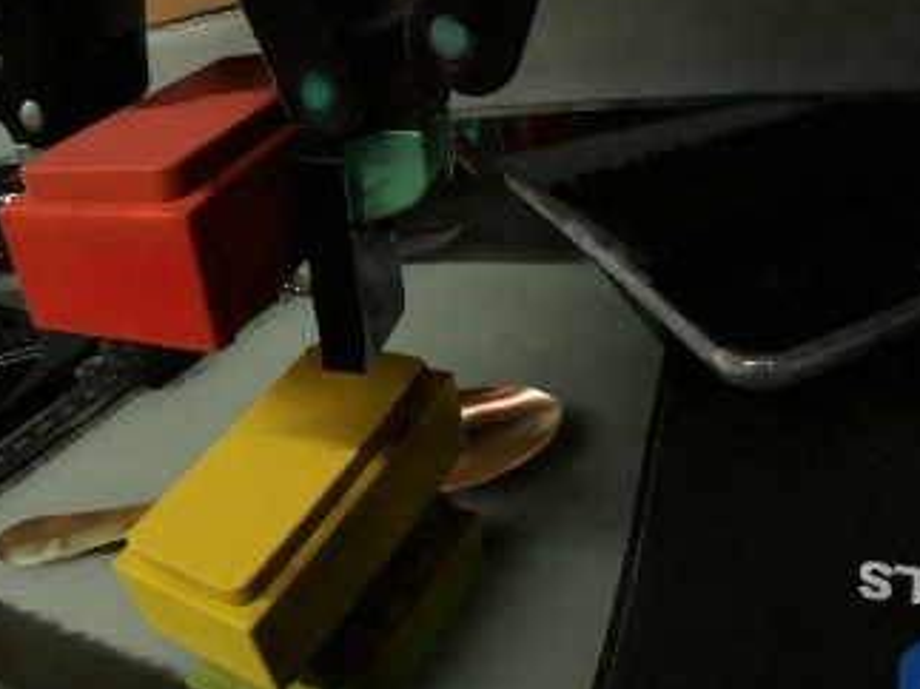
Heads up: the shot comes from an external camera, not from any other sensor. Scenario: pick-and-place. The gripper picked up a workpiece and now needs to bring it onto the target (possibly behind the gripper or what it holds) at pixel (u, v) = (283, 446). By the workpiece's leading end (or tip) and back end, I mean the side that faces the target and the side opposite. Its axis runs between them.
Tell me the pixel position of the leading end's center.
(233, 239)
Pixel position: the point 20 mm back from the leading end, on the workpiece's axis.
(208, 121)
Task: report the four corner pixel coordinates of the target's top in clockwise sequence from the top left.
(315, 336), (433, 357), (237, 596), (116, 539)
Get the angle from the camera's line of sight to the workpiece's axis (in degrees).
67°
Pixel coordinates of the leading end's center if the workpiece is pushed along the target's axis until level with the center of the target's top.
(292, 407)
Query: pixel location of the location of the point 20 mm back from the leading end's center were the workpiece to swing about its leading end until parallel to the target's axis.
(192, 126)
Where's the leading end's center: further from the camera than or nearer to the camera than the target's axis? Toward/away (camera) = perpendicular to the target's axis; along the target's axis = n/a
further
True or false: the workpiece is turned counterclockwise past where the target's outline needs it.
True
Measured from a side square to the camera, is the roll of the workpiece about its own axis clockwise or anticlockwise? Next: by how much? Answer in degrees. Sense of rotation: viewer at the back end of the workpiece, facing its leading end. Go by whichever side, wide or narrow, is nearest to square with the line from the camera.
clockwise, 34°
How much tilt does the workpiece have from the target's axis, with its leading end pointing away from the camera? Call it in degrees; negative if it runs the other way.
-1
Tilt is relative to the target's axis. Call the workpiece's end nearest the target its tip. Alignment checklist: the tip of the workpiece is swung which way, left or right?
left
